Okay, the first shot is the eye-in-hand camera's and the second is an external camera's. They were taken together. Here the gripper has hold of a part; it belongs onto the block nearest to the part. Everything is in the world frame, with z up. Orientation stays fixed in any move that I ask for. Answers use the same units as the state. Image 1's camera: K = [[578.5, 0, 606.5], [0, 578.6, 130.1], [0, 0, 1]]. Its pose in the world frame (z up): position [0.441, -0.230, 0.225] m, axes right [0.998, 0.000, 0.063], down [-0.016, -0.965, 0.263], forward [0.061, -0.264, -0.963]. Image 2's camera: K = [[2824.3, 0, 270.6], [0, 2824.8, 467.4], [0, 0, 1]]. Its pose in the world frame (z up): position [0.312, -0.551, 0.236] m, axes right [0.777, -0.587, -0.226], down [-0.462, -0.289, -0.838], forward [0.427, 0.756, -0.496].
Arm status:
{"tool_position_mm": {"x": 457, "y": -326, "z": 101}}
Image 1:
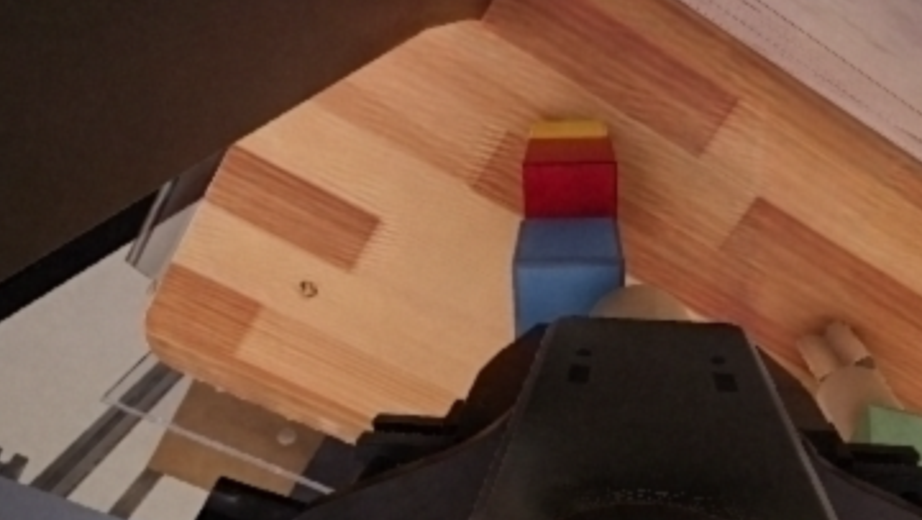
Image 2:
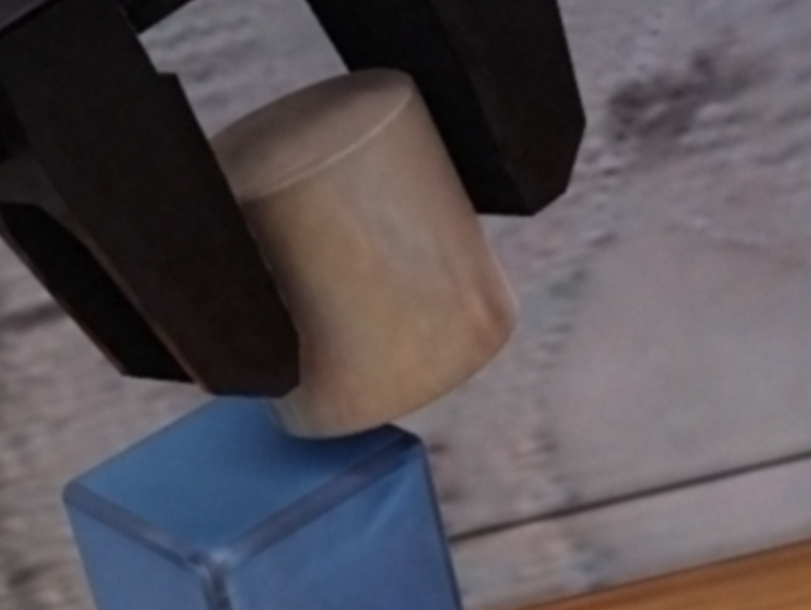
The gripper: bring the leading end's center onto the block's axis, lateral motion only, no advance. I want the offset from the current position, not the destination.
{"x": -19, "y": 6, "z": 0}
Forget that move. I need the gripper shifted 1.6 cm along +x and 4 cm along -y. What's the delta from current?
{"x": 16, "y": -40, "z": 0}
